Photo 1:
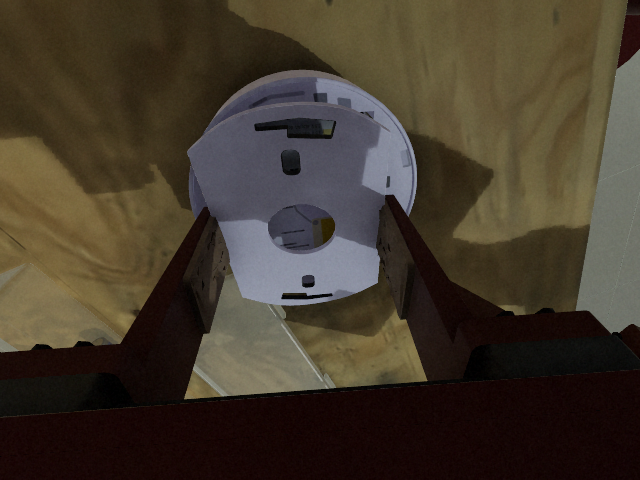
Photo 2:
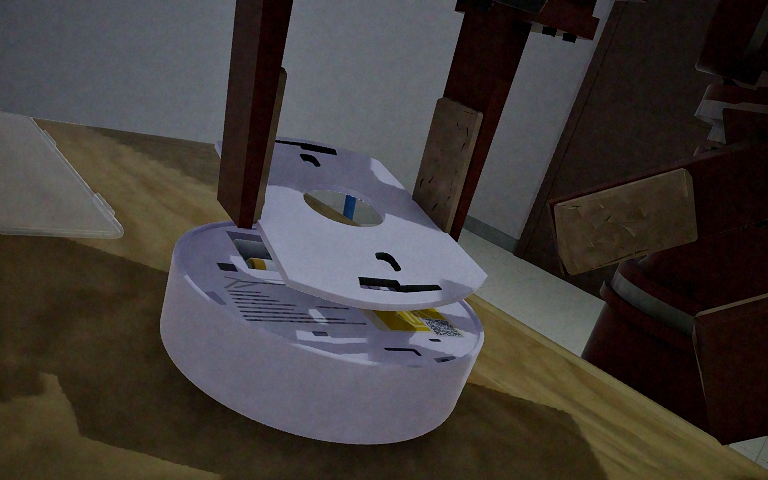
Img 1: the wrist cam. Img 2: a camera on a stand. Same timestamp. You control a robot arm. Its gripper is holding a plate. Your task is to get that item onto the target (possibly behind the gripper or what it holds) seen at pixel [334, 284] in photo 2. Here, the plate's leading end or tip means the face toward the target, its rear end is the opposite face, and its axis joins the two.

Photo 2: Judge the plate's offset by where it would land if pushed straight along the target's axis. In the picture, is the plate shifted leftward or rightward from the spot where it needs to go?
It's shifted leftward.
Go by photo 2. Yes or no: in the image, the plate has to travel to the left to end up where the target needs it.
No
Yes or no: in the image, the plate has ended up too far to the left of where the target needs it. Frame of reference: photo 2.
Yes
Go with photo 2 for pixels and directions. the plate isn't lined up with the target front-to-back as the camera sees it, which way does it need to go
back, away from the camera
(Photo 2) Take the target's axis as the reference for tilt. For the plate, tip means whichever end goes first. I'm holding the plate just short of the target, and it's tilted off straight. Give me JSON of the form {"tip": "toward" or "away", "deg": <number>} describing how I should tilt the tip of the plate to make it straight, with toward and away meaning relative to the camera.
{"tip": "toward", "deg": 11}
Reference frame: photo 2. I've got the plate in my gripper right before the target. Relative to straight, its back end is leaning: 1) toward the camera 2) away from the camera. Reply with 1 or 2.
1
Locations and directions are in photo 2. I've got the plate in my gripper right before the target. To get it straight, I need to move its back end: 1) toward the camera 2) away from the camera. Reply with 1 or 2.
2
